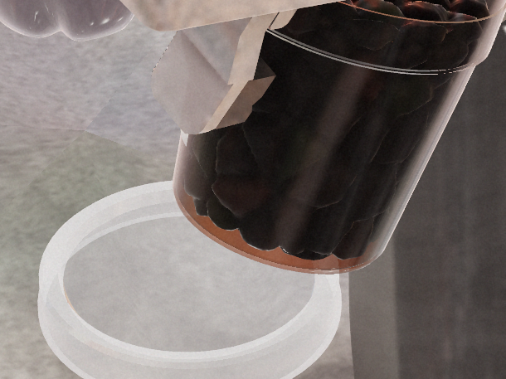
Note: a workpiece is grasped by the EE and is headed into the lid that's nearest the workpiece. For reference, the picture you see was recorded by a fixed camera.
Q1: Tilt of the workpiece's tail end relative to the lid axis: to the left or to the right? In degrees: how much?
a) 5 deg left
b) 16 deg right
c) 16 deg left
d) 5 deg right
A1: b
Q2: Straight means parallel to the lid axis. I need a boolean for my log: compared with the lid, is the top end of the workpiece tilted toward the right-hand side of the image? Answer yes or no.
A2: yes
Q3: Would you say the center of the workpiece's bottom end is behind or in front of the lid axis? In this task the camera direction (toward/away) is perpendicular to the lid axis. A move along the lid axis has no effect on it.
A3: Behind
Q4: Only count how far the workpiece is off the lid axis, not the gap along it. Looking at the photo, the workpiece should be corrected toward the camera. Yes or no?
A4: Yes
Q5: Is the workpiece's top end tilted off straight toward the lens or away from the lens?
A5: Away from the lens, 10 degrees.
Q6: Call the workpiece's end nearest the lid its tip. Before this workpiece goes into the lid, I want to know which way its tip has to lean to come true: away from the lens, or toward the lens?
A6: Away from the lens
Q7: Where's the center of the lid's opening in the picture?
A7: (188, 266)
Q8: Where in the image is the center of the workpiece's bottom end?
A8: (277, 216)
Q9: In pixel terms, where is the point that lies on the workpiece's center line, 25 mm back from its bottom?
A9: (308, 121)
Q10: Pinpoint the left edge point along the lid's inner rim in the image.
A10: (58, 267)
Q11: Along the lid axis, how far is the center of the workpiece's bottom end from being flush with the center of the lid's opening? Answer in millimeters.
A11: 8.8 mm
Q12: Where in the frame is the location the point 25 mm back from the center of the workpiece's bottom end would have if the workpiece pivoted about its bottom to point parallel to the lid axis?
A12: (278, 127)
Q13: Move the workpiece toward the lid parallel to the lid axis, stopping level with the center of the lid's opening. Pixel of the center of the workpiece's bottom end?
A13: (277, 246)
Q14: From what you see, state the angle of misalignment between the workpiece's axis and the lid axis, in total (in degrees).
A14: 19
